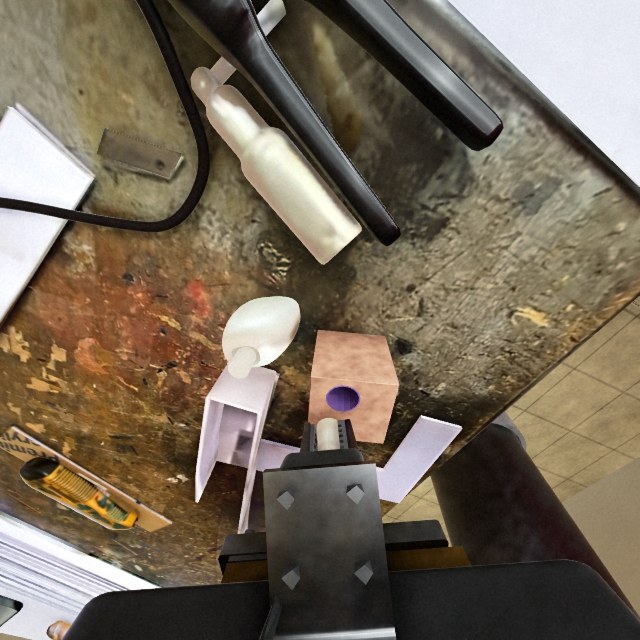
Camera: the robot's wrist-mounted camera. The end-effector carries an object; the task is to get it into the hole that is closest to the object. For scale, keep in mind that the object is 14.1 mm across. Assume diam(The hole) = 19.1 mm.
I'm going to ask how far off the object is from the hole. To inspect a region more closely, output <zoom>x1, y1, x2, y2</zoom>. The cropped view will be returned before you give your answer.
<zoom>280, 350, 390, 460</zoom>
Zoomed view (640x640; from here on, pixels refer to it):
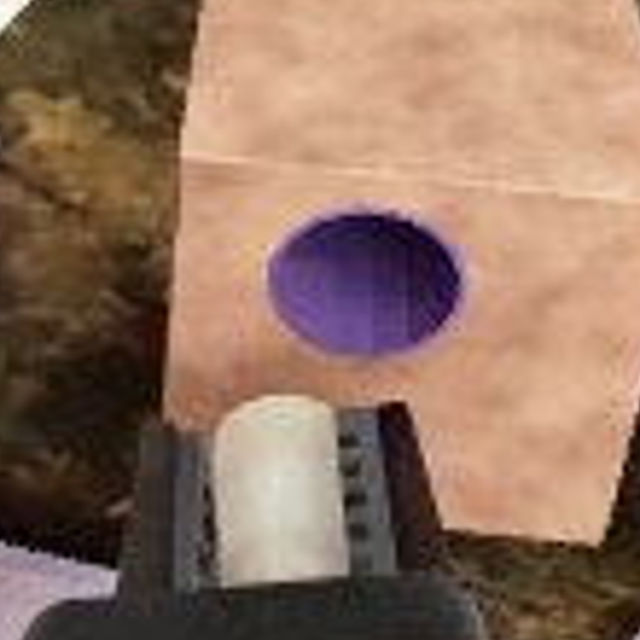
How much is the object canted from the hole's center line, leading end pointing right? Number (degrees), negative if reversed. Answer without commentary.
-4
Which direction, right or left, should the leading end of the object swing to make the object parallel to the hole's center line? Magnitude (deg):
4 degrees right
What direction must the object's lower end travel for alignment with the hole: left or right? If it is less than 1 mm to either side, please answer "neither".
Right
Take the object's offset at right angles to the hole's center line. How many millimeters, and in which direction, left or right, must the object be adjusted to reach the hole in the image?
8.2 mm, right
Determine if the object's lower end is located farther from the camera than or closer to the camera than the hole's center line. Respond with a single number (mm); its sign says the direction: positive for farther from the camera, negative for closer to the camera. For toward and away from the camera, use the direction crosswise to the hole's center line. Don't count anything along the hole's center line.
11.4
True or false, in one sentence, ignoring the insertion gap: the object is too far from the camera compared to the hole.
True, it is too far from the camera.
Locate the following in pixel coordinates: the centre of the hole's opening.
(366, 285)
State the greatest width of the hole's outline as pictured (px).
184
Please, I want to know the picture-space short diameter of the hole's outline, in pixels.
137
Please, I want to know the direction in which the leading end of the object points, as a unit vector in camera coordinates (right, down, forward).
[0.00, -0.42, 0.91]
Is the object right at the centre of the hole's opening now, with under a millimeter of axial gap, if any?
No
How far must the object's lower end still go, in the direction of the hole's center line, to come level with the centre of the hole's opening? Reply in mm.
11.4 mm
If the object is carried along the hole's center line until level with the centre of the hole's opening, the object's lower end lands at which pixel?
(287, 361)
